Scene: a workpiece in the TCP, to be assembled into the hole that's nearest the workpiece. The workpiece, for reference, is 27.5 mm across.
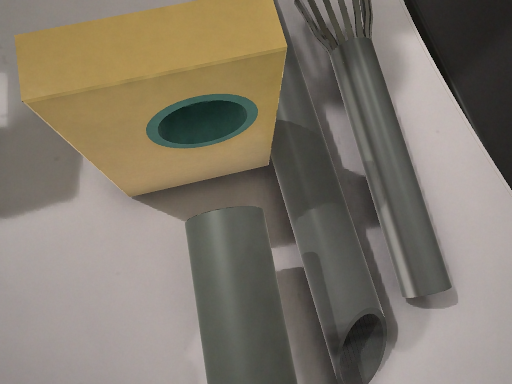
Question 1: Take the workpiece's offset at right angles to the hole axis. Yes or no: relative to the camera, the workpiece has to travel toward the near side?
Yes
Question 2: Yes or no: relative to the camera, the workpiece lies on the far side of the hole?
Yes
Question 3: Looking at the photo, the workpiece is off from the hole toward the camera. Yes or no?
No
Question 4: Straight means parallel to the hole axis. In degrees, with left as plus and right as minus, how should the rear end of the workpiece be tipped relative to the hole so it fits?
-3°
